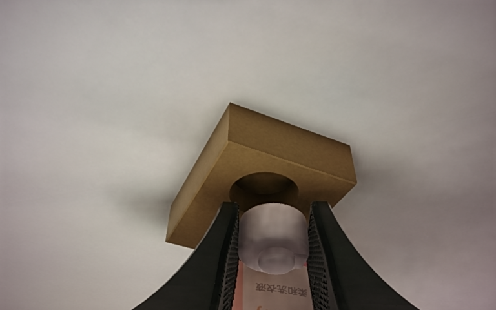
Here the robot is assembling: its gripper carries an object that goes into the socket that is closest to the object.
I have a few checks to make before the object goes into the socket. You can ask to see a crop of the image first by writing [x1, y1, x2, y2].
[180, 130, 340, 290]
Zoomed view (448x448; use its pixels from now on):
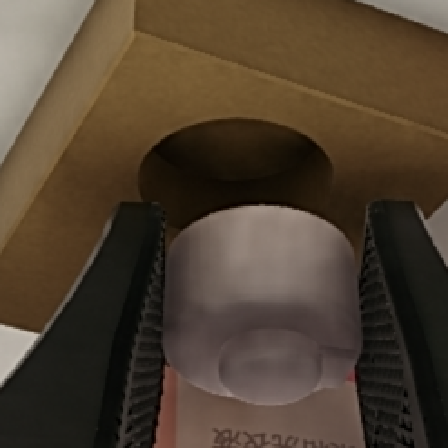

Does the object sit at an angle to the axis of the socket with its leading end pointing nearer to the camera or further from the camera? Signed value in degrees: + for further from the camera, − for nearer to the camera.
+0.2

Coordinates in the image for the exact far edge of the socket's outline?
(237, 240)

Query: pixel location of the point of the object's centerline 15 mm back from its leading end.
(262, 357)

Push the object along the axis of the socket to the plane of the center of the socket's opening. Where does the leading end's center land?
(258, 202)

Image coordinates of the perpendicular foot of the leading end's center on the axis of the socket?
(236, 239)

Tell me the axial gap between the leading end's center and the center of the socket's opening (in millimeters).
9.5 mm

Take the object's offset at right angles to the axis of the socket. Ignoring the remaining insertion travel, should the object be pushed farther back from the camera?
No.

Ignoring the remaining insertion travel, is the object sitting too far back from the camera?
Yes.

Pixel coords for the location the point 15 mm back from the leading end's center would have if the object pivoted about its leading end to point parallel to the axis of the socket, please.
(263, 357)

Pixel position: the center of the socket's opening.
(235, 182)

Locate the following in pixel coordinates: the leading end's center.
(260, 258)

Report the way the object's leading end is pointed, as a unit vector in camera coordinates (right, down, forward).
[0.02, -0.73, 0.69]
